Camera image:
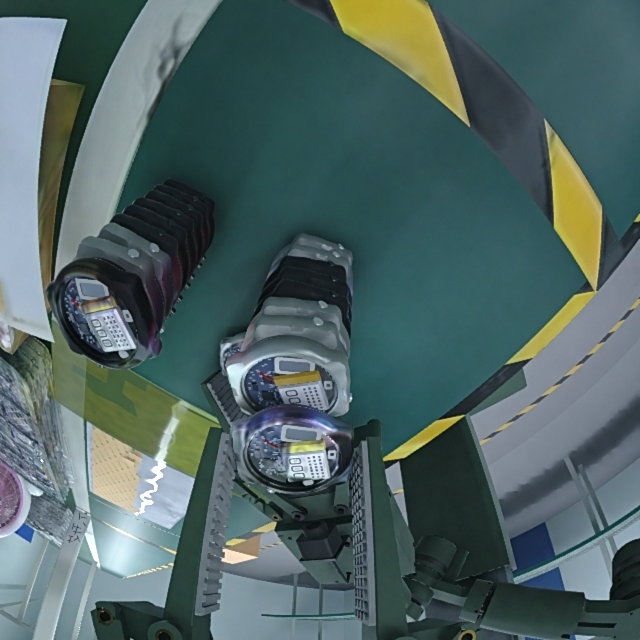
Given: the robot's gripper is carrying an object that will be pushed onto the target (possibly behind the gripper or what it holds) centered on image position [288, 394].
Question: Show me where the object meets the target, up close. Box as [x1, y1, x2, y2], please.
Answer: [200, 310, 400, 510]
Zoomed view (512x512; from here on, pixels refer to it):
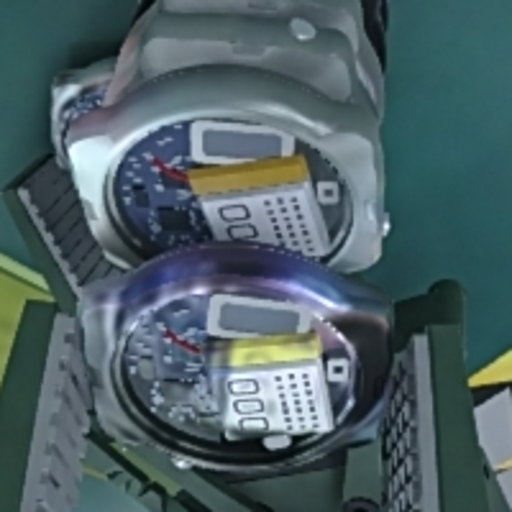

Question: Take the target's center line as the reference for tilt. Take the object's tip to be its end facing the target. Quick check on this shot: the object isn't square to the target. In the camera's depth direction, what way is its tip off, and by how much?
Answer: Away from the camera, 13.8°

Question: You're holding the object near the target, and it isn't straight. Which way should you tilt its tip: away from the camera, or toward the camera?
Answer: toward

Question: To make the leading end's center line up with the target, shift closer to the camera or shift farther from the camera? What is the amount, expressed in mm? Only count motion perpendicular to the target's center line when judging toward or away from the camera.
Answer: 19 mm closer

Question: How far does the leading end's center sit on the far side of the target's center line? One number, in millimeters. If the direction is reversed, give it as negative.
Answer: 19

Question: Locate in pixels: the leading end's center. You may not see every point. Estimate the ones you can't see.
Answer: [239, 345]

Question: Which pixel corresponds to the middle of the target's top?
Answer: [227, 215]

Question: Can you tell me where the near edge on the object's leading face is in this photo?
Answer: [252, 237]

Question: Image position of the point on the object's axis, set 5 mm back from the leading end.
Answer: [237, 367]

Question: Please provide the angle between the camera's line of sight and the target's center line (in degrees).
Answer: 47.6

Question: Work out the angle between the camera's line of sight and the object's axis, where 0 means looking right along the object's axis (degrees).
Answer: 42.9

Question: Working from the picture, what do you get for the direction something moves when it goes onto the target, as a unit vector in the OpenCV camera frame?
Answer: [0.02, -0.55, 0.83]

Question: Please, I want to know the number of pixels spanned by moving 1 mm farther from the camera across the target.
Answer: 4.5

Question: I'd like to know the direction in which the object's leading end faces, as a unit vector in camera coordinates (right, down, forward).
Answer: [-0.02, -0.34, 0.94]

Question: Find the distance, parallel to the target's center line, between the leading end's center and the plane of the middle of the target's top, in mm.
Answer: 10 mm

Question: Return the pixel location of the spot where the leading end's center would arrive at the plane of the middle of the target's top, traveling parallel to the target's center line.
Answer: [244, 295]

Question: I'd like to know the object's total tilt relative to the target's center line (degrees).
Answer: 13.8
